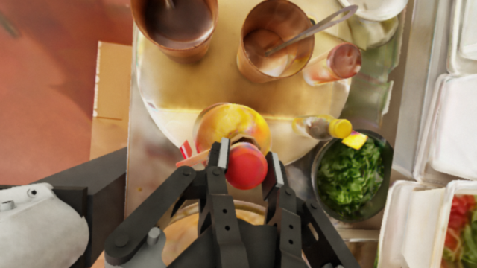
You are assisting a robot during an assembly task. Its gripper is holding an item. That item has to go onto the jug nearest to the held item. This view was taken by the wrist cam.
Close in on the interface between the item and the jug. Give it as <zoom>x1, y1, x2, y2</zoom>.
<zoom>180, 110, 280, 210</zoom>
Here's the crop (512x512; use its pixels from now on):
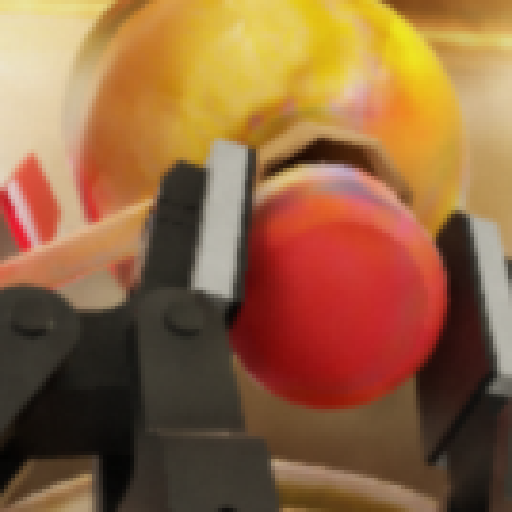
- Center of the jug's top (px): [333, 212]
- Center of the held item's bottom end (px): [318, 262]
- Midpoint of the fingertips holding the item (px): [336, 241]
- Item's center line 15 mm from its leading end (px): [332, 293]
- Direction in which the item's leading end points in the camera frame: [-0.13, -0.20, 0.97]
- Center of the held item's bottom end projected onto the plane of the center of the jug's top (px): [313, 256]
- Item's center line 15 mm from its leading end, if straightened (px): [335, 282]

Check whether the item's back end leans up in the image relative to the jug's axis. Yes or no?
No

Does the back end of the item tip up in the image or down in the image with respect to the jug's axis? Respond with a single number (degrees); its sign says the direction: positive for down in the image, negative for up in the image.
7

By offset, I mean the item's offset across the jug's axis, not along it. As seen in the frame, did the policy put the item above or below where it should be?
Below

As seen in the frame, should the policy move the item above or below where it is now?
Above
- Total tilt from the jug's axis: 7°
